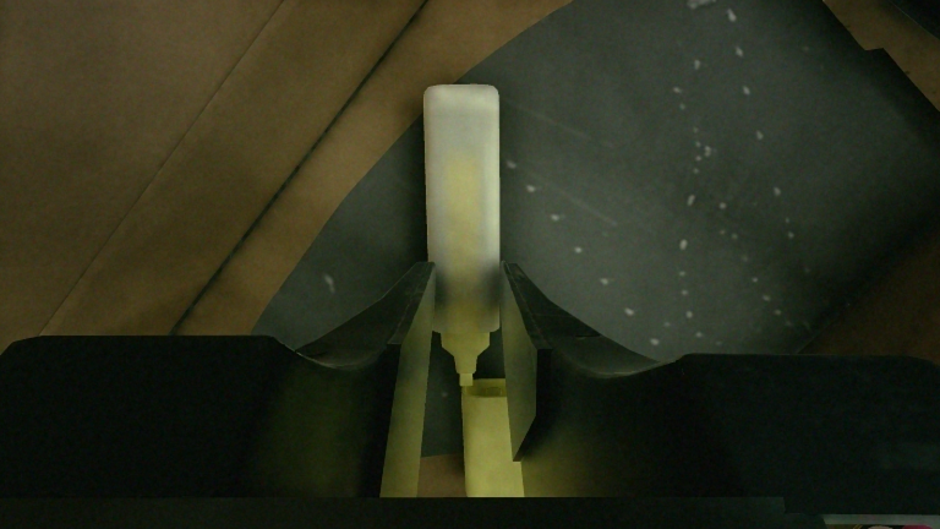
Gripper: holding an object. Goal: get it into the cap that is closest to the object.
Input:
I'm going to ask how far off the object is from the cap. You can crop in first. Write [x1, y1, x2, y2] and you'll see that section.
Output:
[370, 250, 550, 430]
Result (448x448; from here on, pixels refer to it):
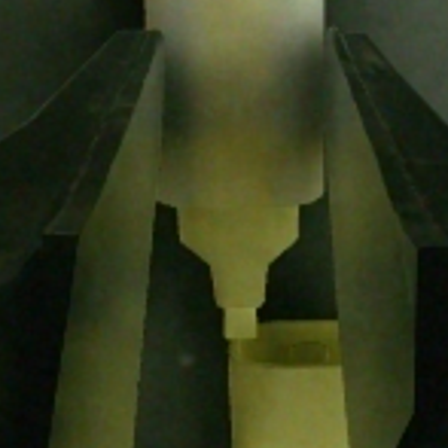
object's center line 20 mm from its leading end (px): [238, 206]
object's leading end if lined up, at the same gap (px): [309, 328]
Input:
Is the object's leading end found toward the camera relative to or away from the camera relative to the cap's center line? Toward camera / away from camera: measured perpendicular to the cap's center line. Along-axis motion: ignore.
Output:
toward
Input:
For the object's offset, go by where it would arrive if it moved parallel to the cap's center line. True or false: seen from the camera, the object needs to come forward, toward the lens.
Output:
False
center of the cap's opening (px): [309, 342]
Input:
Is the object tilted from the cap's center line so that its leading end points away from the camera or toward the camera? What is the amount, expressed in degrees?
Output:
4° away
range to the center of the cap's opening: 17.3 cm
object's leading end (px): [240, 337]
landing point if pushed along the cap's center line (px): [241, 351]
